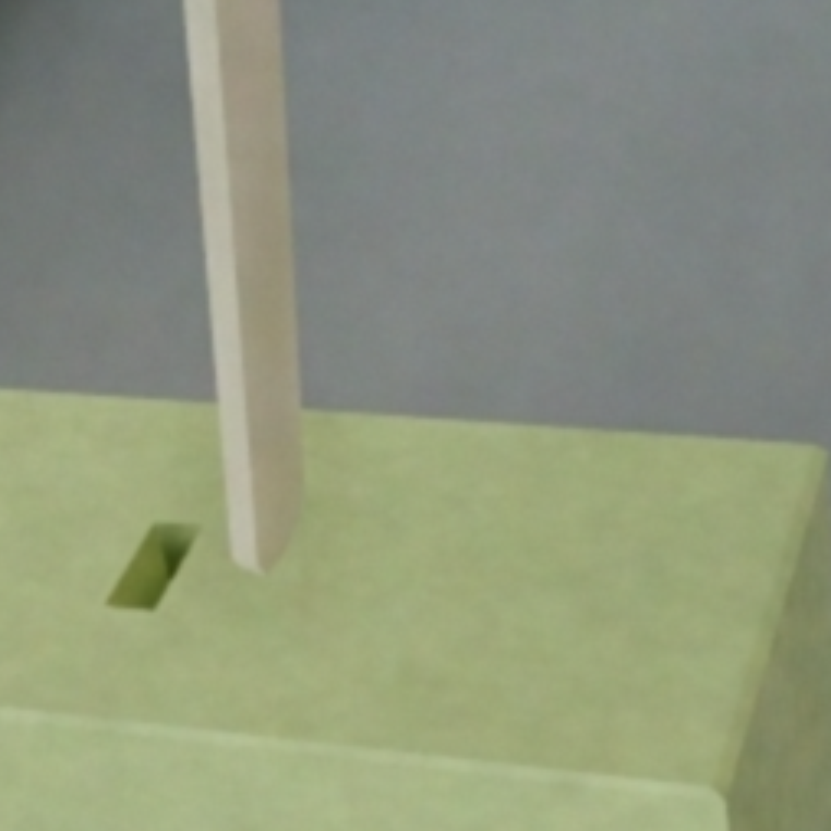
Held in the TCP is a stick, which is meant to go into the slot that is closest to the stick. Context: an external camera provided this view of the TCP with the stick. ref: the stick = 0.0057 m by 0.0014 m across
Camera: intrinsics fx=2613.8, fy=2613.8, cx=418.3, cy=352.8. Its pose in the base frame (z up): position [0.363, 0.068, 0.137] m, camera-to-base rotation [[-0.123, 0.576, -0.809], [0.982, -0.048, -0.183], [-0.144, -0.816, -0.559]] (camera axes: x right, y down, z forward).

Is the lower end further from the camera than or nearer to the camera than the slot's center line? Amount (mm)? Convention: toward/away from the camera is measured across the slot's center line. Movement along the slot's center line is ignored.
Nearer, 8.1 mm
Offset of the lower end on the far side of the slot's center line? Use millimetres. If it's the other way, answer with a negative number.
-8.1
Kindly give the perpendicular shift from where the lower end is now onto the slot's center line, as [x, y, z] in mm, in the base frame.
[-5.6, -8.4, 0.0]
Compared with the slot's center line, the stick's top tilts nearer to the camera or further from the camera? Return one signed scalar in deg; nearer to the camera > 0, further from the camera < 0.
+12.9
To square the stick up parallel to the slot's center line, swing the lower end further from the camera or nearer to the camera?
Nearer
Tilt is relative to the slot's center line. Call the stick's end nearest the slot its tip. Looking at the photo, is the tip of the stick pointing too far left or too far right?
It's pointing too far left.
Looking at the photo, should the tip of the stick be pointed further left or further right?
It should be pointed further right.
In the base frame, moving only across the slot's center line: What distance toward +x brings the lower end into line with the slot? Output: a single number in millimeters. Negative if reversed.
-5.6
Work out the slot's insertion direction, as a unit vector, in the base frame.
[0.00, 0.00, -1.00]
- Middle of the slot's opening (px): (154, 565)
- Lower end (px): (270, 551)
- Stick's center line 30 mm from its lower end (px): (239, 100)
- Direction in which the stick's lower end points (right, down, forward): [0.00, 0.70, 0.72]
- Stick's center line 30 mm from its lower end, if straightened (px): (152, 30)
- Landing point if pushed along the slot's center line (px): (288, 629)
